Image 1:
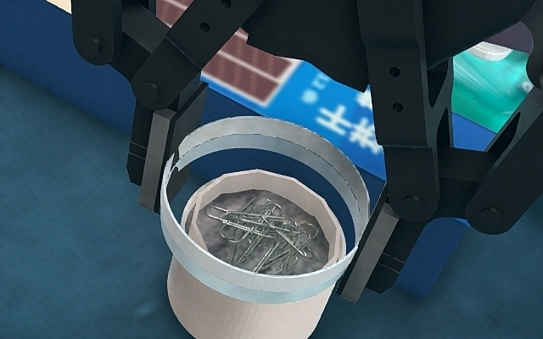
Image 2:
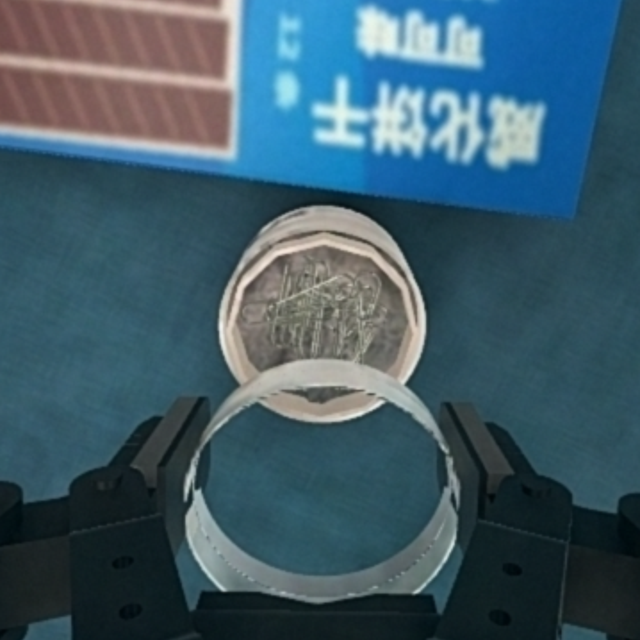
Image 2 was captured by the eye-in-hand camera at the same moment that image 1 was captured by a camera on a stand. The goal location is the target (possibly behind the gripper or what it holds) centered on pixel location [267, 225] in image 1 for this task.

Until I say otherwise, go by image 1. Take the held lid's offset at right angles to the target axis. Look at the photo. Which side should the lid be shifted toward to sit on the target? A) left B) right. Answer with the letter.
B
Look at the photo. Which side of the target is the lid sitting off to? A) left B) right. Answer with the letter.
A
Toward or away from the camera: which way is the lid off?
Toward the camera
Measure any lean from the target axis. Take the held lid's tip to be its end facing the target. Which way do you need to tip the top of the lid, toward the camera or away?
away
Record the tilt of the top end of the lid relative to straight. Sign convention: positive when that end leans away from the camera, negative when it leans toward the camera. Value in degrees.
-2°
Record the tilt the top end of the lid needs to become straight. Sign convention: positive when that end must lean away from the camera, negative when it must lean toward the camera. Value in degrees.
2°
